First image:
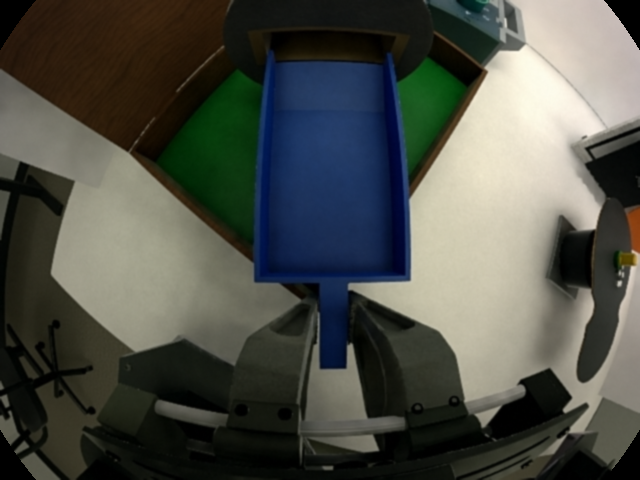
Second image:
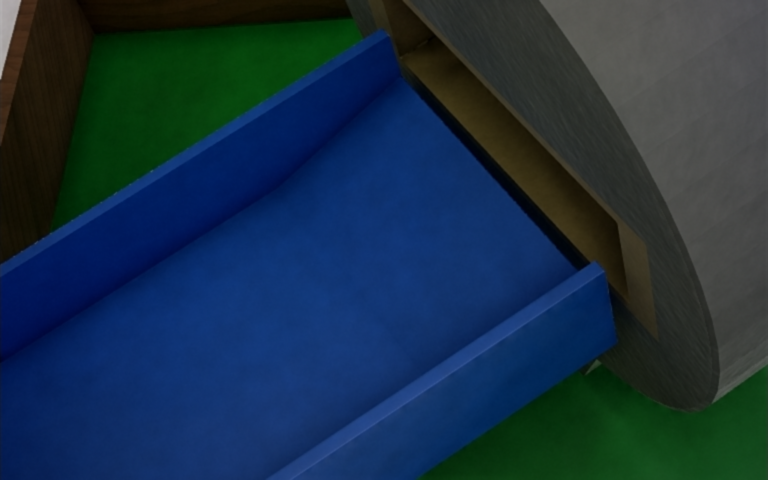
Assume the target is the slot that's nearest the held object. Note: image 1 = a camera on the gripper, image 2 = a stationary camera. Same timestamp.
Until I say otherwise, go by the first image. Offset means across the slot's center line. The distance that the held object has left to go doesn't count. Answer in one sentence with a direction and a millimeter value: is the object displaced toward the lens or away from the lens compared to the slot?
It is displaced 12.3 mm away from the lens.
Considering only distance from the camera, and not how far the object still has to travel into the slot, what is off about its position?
It is too far from the camera
